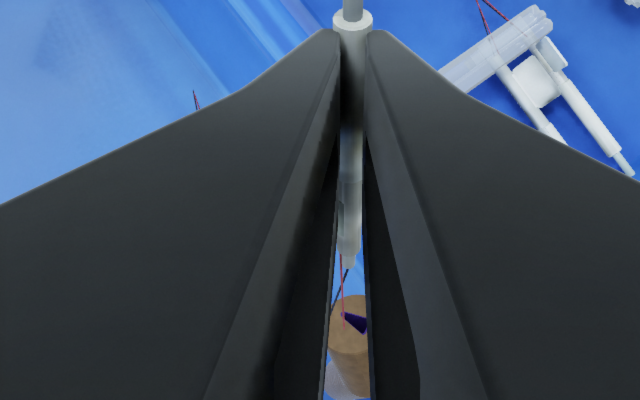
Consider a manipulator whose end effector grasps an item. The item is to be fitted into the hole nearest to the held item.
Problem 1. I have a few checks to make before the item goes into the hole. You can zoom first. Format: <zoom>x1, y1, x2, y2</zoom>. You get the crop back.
<zoom>200, 210, 390, 400</zoom>
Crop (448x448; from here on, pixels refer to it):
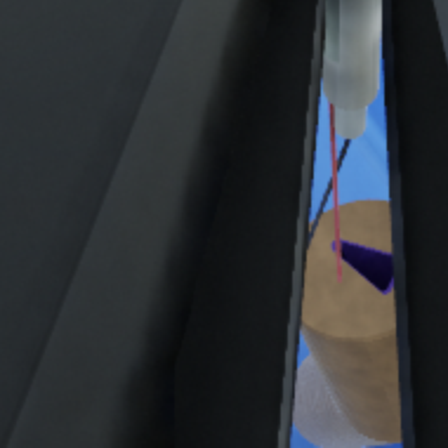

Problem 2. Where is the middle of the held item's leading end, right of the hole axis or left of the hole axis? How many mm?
Left, 4 mm

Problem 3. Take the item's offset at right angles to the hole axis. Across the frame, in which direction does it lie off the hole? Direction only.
left

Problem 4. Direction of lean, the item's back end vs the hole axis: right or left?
Right

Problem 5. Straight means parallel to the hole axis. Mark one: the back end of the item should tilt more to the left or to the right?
left

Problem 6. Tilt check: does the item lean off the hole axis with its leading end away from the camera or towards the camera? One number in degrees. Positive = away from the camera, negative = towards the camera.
7

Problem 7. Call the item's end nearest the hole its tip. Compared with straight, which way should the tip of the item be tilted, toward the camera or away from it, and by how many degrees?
Toward the camera, 7°

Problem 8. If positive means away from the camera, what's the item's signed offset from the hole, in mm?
-6 mm

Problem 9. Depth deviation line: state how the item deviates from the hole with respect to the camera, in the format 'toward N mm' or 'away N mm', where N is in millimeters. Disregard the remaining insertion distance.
toward 6 mm

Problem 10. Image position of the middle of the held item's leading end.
(319, 273)

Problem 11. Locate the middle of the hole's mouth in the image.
(361, 266)

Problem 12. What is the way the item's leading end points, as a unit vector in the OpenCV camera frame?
[0.02, 0.64, 0.77]

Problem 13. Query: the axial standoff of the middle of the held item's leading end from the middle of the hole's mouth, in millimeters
10 mm

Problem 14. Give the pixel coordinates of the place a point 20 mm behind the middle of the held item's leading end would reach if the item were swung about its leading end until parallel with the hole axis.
(263, 142)

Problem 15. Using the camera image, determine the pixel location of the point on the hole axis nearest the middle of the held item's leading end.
(338, 209)

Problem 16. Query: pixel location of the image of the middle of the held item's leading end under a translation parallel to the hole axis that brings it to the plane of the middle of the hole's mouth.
(343, 328)

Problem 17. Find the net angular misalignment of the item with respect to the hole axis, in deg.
14 deg
